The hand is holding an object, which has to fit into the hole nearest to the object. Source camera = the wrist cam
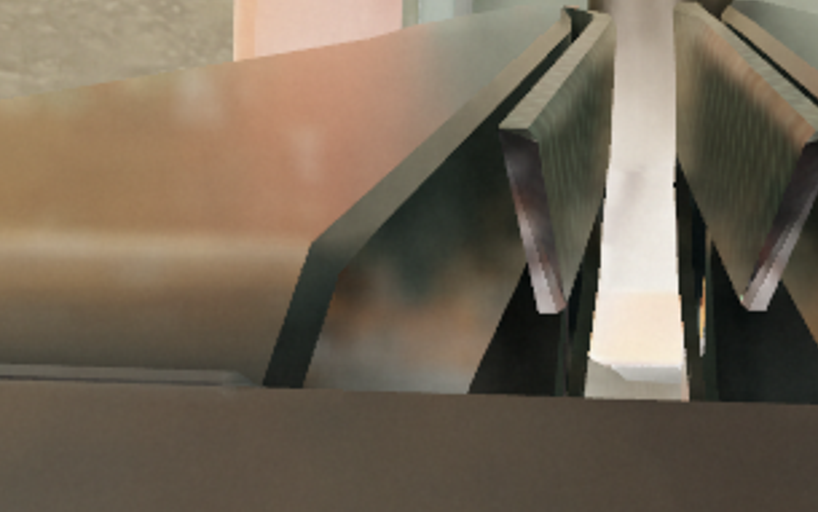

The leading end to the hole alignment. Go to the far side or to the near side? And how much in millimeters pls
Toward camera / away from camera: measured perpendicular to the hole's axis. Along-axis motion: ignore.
Far side, 0.6 mm
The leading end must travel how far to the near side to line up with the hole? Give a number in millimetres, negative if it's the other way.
-0.6
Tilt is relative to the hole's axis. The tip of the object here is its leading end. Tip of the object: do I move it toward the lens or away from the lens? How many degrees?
Away from the lens, 6°
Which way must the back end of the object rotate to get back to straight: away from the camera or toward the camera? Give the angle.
Toward the camera, 6°
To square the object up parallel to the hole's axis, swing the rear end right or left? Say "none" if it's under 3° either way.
none
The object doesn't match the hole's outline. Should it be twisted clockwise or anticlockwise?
clockwise
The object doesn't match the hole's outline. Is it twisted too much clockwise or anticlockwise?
anticlockwise
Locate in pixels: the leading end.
(640, 346)
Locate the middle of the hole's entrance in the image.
(674, 359)
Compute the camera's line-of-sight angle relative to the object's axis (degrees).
24°
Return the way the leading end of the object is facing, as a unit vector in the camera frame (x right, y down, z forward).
[-0.04, 0.55, 0.83]
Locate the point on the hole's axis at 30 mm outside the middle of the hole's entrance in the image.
(687, 237)
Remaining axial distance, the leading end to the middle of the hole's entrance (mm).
5.0 mm
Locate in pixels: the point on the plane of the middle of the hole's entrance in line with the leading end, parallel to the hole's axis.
(639, 363)
